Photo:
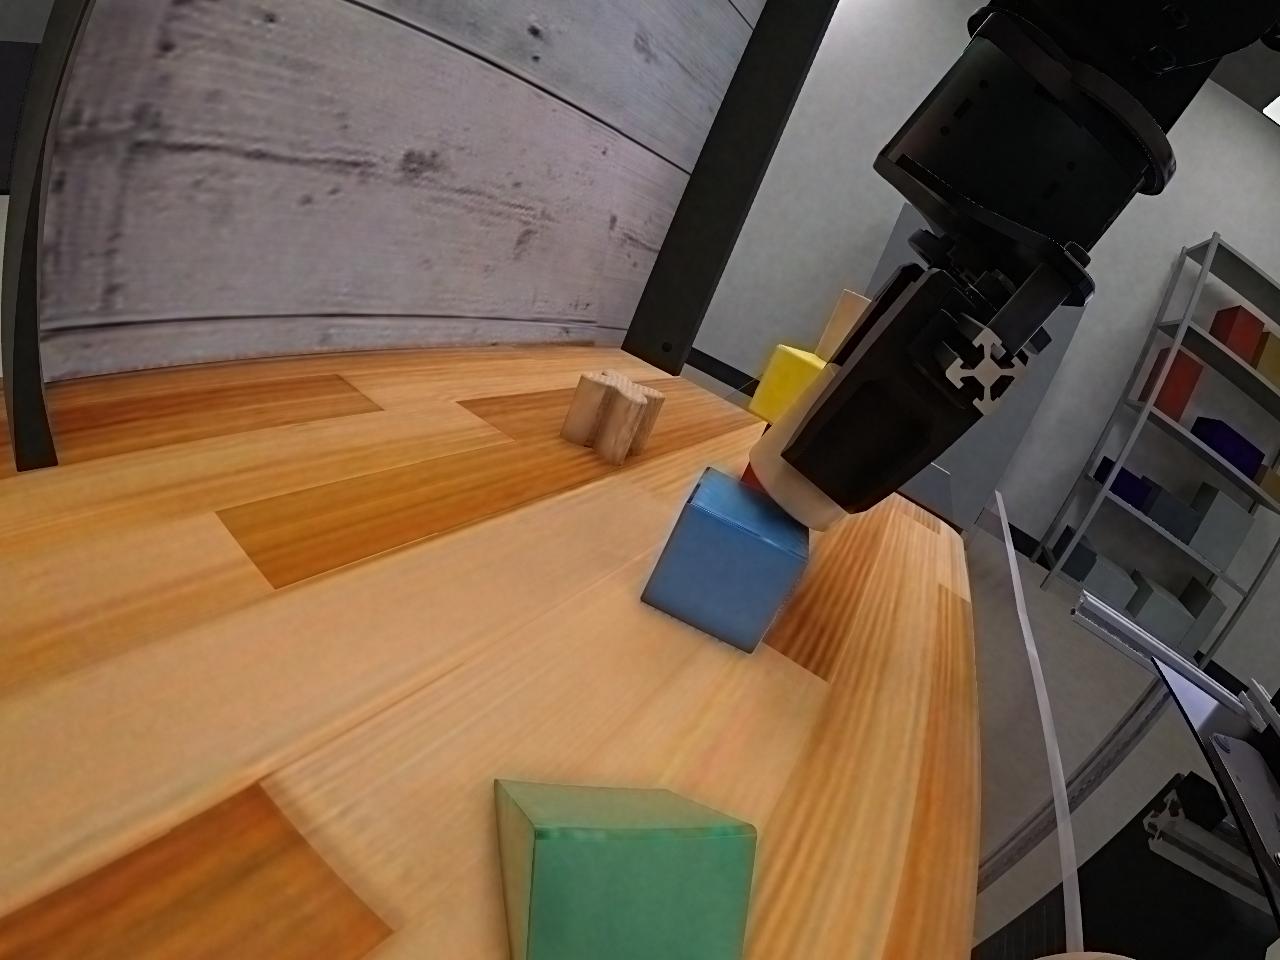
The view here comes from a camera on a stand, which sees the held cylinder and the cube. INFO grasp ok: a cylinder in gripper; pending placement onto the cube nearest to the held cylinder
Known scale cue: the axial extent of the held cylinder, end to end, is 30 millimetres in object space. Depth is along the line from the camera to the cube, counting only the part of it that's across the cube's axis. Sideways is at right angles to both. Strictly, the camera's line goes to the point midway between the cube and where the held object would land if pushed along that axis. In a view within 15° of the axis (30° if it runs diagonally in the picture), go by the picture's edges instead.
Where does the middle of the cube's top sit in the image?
(754, 508)
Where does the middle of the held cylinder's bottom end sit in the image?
(791, 489)
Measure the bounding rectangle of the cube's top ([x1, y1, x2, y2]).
[685, 464, 811, 561]
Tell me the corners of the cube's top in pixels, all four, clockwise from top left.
(707, 464), (811, 514), (810, 561), (685, 501)
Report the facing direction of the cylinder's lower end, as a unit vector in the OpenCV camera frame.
[-0.56, 0.67, 0.49]
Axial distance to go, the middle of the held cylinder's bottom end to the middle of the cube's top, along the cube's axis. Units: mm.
5 mm
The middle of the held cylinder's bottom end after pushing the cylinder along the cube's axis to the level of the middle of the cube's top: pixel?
(782, 505)
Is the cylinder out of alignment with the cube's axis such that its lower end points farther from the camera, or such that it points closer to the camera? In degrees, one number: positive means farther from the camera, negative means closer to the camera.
4
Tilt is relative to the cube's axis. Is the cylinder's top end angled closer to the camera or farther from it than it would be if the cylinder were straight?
It's angled closer to the camera.
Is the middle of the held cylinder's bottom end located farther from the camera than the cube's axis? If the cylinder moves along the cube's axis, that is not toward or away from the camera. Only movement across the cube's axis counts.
Yes
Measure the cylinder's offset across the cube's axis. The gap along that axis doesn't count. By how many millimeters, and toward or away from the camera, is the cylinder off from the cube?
12 mm away from the camera.
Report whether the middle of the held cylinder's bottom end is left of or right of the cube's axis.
Right
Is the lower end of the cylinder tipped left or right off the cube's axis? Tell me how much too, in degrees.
Left, 16 degrees
